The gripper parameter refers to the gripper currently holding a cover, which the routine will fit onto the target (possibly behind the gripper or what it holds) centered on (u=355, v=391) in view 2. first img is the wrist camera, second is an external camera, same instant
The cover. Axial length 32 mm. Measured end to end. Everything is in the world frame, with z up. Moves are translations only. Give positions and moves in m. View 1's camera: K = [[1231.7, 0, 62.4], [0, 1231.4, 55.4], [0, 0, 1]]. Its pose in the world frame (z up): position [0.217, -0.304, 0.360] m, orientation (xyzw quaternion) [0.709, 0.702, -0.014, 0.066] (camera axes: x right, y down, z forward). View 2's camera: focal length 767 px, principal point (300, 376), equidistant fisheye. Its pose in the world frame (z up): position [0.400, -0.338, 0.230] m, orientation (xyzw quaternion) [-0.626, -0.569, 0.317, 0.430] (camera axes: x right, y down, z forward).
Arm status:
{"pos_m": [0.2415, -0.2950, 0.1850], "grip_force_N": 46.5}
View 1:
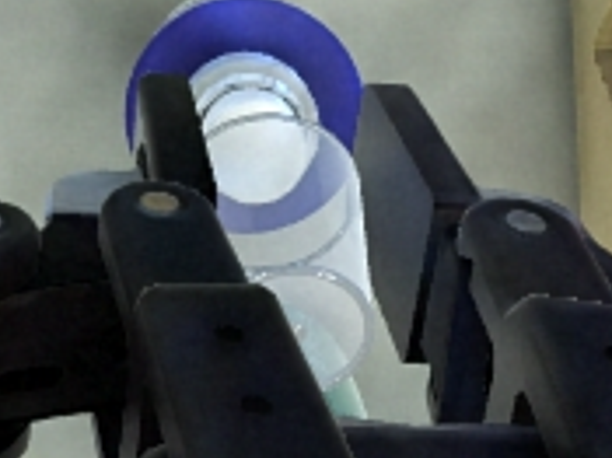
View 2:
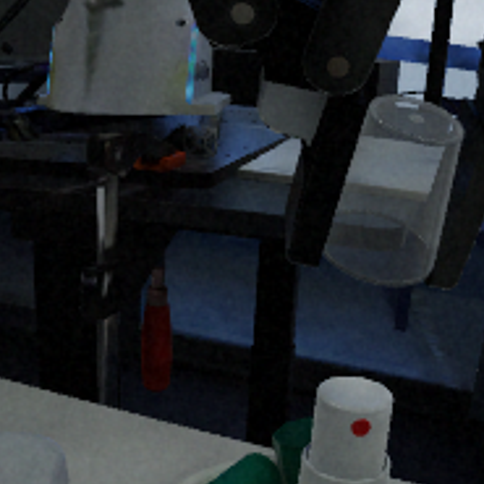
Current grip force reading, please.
46.5 N
